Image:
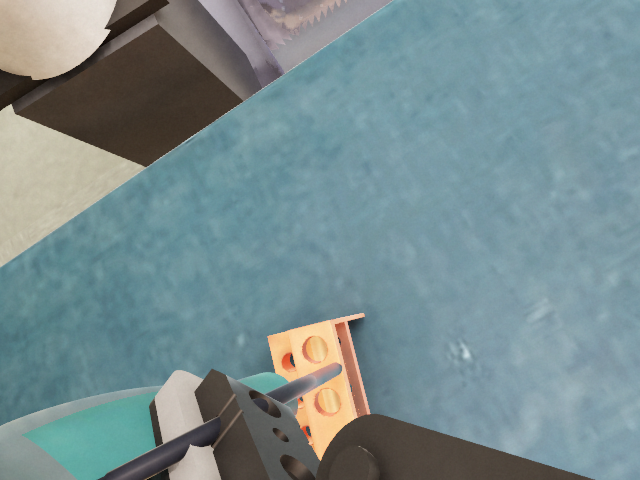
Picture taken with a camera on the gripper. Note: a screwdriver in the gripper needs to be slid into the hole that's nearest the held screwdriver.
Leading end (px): x=340, y=366
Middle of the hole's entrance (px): x=314, y=349
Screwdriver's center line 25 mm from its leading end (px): x=326, y=373
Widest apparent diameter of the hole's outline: 26 px
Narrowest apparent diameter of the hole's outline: 25 px
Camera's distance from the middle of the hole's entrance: 26.9 cm
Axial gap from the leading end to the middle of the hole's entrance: 0.0089 m
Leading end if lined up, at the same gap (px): x=309, y=351
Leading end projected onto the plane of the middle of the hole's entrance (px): x=344, y=364
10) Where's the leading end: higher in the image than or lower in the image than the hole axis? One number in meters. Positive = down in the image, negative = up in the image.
0.0064
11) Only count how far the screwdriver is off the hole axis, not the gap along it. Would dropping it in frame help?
No
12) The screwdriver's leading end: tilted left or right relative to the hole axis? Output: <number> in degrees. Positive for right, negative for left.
1.1
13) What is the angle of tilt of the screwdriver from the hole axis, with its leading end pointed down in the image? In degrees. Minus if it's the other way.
0.8
